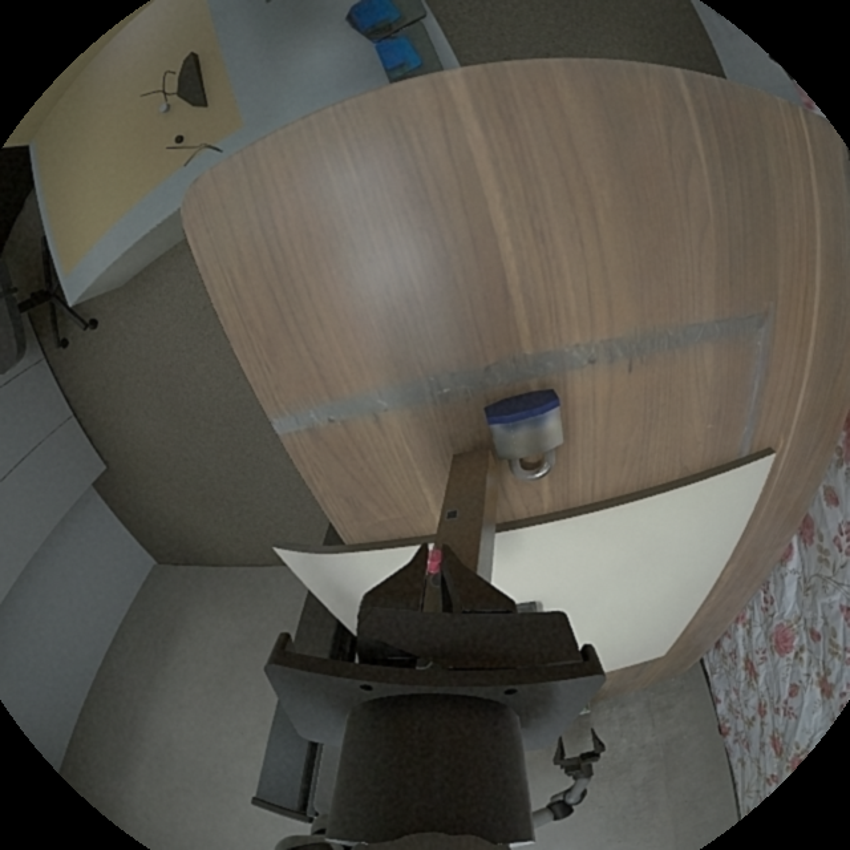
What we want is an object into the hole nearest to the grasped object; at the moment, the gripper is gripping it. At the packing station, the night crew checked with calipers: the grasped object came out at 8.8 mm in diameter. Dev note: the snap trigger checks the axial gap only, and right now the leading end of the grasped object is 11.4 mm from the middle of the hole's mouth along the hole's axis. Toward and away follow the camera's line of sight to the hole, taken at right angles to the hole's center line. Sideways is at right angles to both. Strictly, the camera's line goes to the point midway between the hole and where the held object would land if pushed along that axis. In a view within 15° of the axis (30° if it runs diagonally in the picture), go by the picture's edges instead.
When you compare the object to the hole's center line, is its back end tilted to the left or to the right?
right
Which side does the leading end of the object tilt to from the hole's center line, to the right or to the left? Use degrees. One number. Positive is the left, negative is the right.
20
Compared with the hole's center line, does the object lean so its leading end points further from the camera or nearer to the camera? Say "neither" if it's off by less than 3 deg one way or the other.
further
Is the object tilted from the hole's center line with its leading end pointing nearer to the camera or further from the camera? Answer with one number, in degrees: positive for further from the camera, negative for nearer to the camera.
15
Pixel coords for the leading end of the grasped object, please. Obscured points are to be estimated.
[433, 568]
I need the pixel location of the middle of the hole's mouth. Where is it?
[439, 578]
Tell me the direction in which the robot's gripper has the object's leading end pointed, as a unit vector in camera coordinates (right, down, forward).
[-0.04, 0.82, 0.57]
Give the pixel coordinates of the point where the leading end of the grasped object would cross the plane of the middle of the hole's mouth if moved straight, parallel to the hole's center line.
[439, 578]
